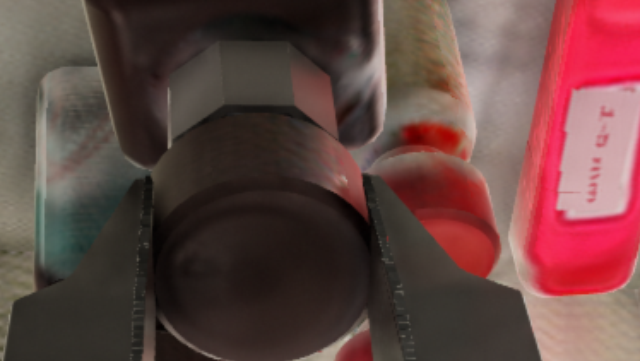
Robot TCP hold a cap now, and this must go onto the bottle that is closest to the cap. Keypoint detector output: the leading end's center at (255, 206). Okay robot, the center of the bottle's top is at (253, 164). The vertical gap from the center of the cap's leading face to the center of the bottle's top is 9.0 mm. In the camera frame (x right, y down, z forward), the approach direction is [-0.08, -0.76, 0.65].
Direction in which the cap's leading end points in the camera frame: [-0.06, -0.58, 0.81]
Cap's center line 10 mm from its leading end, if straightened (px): (261, 269)
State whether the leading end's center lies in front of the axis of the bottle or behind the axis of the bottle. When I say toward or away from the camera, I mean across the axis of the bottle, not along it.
In front
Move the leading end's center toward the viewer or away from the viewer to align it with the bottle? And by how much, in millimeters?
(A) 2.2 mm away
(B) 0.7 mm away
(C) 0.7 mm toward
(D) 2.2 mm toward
A
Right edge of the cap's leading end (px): (368, 197)
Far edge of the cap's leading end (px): (263, 294)
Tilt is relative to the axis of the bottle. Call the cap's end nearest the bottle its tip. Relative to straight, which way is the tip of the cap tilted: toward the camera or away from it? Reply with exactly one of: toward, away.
away
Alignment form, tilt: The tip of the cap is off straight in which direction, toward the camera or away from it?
The tip is off straight by 14° away from the camera.
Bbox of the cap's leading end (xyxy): [143, 109, 366, 294]
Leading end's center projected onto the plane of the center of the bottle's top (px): (251, 152)
